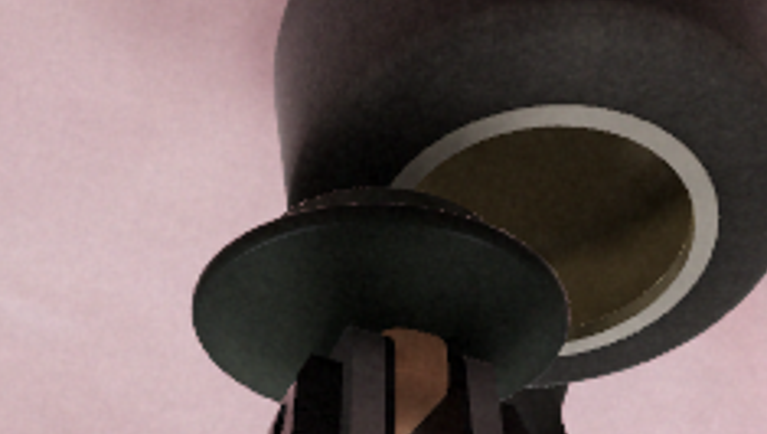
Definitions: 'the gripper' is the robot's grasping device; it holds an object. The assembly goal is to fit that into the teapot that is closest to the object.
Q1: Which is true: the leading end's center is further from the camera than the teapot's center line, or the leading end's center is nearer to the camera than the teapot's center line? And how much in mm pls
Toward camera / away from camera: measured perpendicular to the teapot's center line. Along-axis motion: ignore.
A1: nearer, 3.1 mm
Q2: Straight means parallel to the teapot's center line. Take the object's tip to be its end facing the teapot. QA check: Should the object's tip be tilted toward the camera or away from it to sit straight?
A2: The tip should be tilted 9° away from the camera.
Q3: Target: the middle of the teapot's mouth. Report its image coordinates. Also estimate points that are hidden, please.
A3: [540, 250]
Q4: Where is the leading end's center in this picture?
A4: [381, 270]
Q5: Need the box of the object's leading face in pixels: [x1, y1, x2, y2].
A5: [255, 186, 508, 336]
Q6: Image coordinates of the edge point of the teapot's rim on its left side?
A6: [391, 258]
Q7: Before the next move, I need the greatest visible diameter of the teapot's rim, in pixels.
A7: 306 px
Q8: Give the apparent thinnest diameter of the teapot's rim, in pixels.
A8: 216 px
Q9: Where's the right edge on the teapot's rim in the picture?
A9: [694, 241]
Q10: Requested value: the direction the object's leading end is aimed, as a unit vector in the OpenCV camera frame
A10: [0.04, -0.88, 0.48]
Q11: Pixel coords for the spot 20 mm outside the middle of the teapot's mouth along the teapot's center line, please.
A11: [550, 338]
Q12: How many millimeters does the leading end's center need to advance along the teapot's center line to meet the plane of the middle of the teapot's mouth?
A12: 5.9 mm
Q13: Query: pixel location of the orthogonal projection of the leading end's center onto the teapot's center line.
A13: [543, 274]
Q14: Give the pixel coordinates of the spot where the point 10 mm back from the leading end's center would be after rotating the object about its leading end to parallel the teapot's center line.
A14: [379, 314]
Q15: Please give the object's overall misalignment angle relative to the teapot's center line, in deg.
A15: 9 degrees
